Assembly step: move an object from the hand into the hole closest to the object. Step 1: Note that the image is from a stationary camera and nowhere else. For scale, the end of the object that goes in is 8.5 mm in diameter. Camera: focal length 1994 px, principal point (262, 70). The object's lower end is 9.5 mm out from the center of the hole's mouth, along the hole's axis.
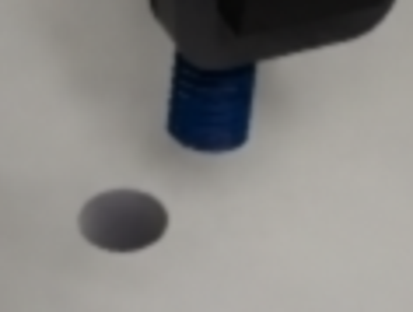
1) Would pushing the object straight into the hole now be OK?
No. Tilt the object's top 4° to the left and 11° toward the viewer, pivoting on its leading end. Move the object 8.4 mm to the left and 2.6 mm toward the viewer. Then slide it straight in.

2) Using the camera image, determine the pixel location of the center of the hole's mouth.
(122, 219)

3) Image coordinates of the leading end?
(207, 132)

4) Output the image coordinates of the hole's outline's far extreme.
(123, 188)

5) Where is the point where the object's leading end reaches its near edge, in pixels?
(208, 154)

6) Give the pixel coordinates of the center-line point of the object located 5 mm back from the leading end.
(211, 89)

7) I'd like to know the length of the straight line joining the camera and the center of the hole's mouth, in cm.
20.4 cm

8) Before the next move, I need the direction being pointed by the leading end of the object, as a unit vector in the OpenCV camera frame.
[-0.09, 0.88, 0.47]

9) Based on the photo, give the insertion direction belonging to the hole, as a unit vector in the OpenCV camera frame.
[-0.04, 0.77, 0.64]

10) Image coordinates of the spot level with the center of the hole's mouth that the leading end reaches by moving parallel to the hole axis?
(205, 202)

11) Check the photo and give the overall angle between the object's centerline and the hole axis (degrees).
12
